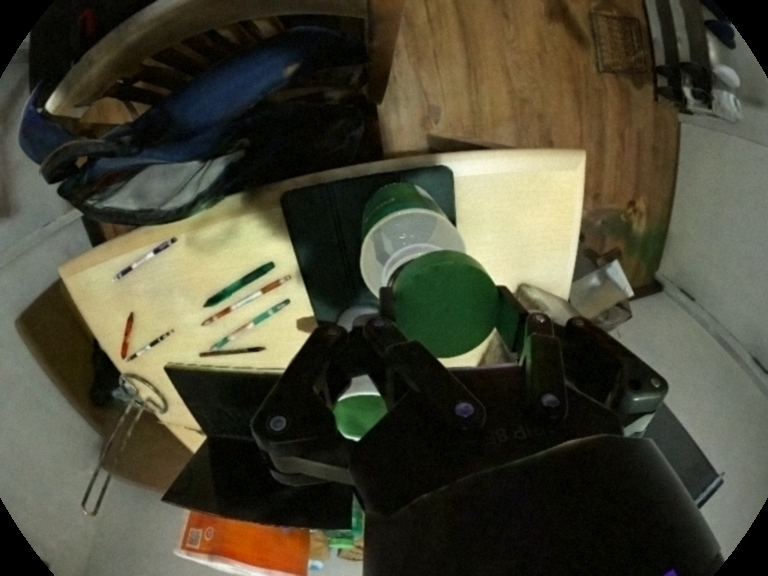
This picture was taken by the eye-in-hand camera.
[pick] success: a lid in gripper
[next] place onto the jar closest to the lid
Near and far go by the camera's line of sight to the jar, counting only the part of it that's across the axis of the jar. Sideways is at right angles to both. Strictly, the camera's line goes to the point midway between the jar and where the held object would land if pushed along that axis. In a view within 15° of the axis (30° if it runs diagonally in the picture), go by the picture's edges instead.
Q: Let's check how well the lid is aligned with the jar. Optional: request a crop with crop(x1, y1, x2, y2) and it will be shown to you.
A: crop(340, 200, 510, 370)
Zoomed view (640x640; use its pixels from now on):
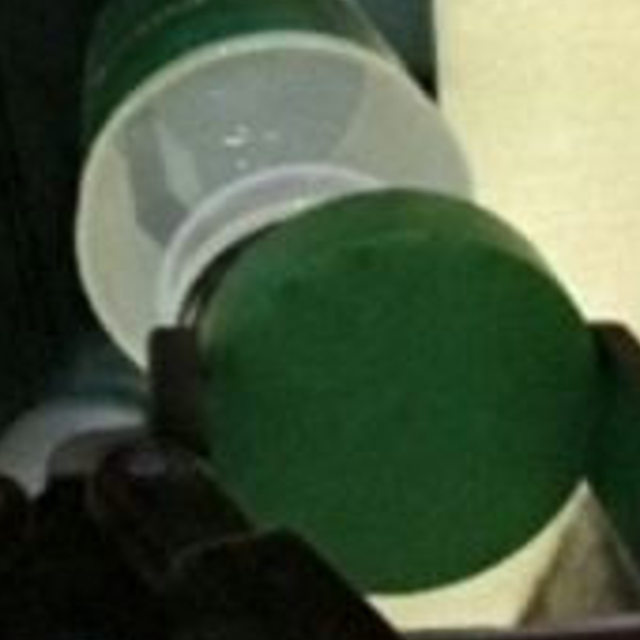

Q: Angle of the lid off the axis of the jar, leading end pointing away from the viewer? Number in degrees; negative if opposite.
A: 7

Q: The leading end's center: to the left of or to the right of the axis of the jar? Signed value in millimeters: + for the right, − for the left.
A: 9.3

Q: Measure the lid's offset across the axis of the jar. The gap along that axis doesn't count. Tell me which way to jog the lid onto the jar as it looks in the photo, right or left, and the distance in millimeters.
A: Left, 9.3 millimeters

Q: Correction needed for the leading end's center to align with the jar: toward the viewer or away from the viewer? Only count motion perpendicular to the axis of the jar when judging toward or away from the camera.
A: away

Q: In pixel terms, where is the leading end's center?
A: [386, 374]

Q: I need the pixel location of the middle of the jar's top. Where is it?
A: [315, 345]

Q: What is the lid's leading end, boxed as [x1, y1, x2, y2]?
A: [191, 187, 571, 534]

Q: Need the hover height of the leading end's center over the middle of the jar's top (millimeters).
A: 18.8

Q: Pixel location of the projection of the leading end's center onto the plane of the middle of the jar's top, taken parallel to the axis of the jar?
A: [361, 312]

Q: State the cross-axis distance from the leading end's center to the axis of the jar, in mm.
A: 9.8
